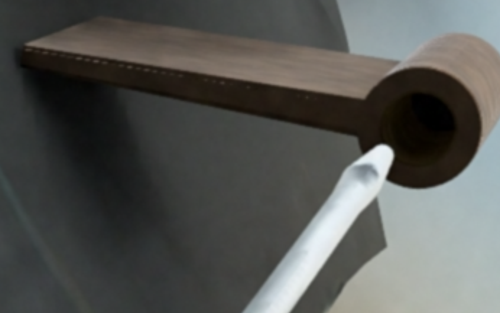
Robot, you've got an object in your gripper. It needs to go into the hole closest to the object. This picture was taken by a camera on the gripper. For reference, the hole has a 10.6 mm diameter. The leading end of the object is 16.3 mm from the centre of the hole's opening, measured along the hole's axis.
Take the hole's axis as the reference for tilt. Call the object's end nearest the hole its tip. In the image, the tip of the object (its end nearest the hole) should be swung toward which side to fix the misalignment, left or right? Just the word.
left

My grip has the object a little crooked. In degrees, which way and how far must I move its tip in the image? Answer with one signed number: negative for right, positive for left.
4°

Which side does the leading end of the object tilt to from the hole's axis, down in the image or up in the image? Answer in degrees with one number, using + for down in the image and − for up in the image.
-10

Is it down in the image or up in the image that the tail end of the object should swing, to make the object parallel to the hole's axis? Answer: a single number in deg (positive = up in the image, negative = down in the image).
10

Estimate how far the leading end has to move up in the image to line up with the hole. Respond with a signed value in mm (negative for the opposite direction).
1.1

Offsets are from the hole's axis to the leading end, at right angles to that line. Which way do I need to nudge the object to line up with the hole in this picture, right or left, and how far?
Right, 2.5 mm

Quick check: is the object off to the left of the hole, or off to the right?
It's off to the left.
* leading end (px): [382, 155]
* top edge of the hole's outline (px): [421, 92]
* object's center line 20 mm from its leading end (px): [345, 206]
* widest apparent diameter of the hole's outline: 73 px
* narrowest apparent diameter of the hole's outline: 71 px
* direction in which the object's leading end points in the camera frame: [0.42, -0.46, 0.78]
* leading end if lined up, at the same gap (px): [401, 148]
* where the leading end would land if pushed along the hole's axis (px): [400, 135]
